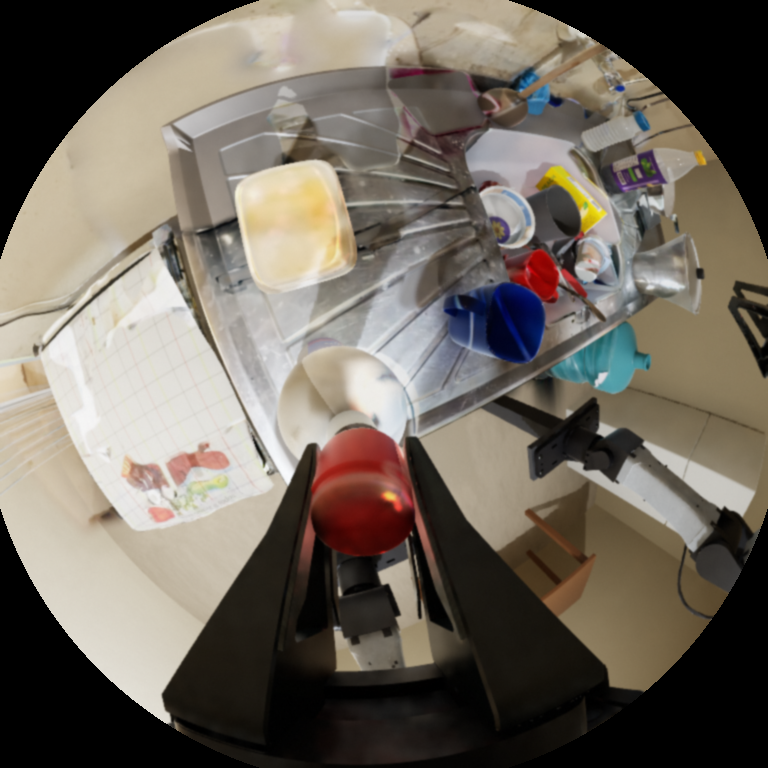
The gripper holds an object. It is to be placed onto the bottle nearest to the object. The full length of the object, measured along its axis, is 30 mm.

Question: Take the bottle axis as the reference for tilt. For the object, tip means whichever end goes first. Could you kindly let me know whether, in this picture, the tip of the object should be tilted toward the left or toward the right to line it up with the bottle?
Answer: The tip should be tilted toward the left.

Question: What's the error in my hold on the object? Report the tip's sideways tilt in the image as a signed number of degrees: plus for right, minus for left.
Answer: 10°

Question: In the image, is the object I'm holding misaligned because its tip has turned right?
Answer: Yes

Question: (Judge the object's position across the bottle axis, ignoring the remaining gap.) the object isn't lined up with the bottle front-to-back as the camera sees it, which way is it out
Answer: forward, toward the camera

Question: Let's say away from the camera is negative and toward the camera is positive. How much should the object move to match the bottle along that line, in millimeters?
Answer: -4 mm

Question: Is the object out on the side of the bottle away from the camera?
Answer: No
